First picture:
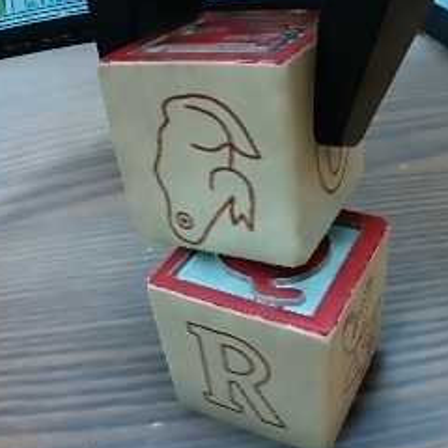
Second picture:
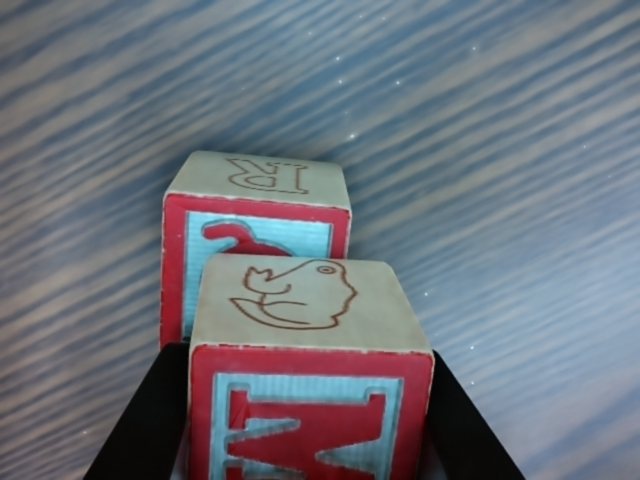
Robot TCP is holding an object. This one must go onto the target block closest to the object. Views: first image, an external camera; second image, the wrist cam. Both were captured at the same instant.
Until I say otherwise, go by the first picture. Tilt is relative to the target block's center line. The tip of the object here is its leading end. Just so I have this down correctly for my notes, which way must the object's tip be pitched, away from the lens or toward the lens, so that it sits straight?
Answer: Away

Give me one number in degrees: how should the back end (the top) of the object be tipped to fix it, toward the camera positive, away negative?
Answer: +2°

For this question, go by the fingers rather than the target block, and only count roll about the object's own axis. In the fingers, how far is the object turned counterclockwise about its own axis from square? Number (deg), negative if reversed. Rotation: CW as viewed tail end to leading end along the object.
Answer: -1

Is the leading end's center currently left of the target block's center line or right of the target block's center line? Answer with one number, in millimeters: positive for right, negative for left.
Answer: -2.5

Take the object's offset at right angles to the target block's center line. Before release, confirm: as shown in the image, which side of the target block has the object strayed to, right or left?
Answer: Left

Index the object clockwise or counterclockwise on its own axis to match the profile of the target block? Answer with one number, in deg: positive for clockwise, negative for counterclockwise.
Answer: 1

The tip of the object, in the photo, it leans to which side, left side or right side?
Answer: right

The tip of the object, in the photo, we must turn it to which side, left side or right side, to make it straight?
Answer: left

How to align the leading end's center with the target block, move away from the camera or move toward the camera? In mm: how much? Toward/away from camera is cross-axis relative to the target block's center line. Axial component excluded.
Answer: toward, 10.9 mm

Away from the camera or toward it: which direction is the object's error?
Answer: Away from the camera.
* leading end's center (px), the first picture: (255, 203)
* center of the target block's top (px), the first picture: (273, 247)
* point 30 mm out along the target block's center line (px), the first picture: (265, 60)
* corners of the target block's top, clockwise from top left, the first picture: (235, 184), (393, 217), (330, 339), (139, 282)
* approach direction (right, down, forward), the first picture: [-0.02, 0.78, 0.62]
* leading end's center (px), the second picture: (292, 339)
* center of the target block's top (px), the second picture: (252, 286)
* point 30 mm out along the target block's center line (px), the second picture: (236, 384)
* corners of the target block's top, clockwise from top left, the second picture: (161, 189), (354, 206), (333, 373), (157, 360)
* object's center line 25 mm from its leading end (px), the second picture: (303, 429)
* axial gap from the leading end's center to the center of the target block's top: 1.4 mm
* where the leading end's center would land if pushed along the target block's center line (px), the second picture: (292, 335)
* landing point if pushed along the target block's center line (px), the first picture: (255, 210)
